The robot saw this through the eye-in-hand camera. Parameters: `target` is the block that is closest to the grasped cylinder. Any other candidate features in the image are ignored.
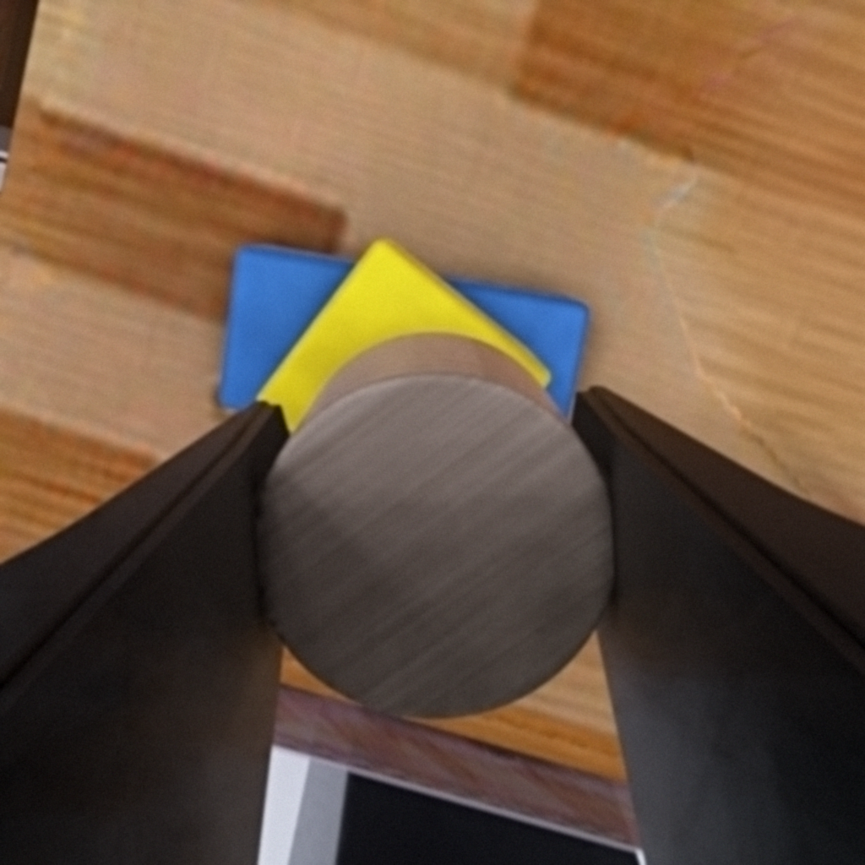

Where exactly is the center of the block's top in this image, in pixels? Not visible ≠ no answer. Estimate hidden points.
(403, 390)
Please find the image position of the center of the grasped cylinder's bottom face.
(432, 464)
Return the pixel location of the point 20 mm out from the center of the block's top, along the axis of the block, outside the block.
(400, 417)
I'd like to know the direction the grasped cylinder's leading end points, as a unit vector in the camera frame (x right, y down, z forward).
[-0.01, -0.22, 0.97]
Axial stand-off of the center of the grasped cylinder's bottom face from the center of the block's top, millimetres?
Can't tell exactly from nearly end-on: probably 20 to 34 mm. A look from the side would settle it.
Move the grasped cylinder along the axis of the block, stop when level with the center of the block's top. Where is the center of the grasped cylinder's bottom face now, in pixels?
(429, 412)
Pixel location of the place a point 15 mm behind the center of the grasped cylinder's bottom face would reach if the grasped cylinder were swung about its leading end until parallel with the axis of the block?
(434, 502)
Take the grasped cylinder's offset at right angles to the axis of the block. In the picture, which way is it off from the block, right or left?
right
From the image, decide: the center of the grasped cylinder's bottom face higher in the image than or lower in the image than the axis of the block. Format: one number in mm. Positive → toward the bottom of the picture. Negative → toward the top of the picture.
3.3
